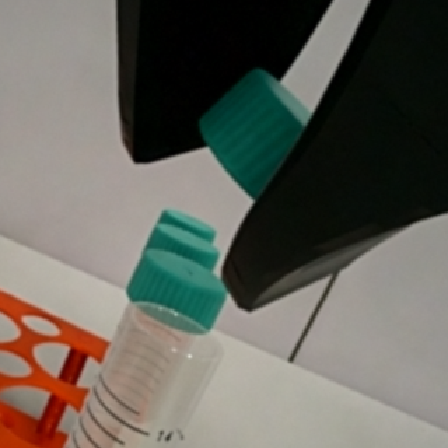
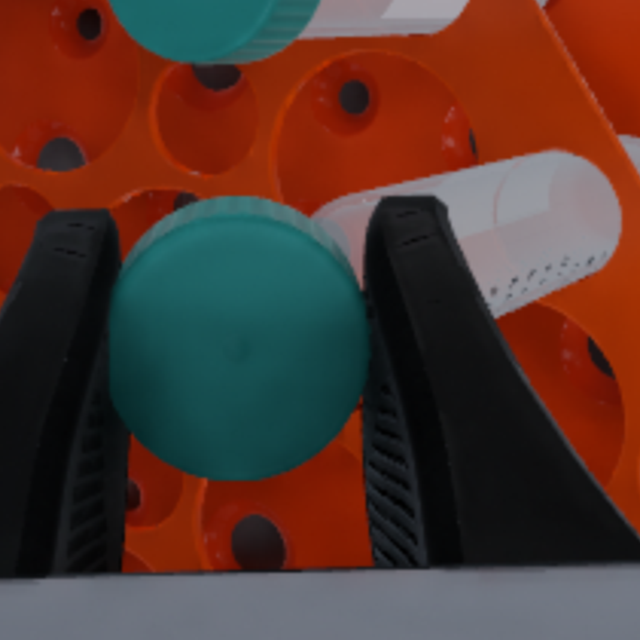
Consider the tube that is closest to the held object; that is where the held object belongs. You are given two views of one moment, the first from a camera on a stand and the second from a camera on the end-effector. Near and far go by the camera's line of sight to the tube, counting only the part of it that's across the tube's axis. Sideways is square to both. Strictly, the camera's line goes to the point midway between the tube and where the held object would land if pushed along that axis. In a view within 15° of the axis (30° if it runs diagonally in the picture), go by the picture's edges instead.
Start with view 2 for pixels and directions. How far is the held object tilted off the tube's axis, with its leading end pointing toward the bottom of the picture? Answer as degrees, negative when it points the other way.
-9.7
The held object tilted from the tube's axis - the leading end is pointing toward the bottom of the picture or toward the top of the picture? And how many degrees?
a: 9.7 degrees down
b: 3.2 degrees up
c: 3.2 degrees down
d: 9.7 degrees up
d
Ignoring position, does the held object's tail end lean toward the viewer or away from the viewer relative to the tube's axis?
toward
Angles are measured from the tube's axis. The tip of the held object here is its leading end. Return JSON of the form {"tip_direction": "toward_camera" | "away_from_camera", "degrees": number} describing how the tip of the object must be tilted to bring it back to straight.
{"tip_direction": "toward_camera", "degrees": 25.2}
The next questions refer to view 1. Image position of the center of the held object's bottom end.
[250, 170]
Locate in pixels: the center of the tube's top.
[175, 328]
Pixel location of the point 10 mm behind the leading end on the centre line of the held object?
[306, 122]
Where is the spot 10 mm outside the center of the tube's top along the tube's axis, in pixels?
[201, 274]
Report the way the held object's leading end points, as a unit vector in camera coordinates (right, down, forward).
[-0.62, 0.61, 0.50]
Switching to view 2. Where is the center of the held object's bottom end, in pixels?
[236, 324]
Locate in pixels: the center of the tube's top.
[367, 280]
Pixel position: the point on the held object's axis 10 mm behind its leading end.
[235, 348]
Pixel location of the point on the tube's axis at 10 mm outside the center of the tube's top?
[324, 295]
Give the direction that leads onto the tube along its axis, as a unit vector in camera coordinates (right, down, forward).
[0.43, -0.02, 0.90]
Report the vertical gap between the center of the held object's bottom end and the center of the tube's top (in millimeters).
27.3 mm
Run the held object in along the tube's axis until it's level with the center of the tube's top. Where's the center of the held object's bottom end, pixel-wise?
[366, 280]
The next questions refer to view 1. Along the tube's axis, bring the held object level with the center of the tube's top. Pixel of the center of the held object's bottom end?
[175, 328]
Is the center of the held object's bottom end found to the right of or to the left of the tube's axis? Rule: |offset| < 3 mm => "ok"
ok
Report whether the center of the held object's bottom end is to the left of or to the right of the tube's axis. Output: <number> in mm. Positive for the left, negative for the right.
+0.1
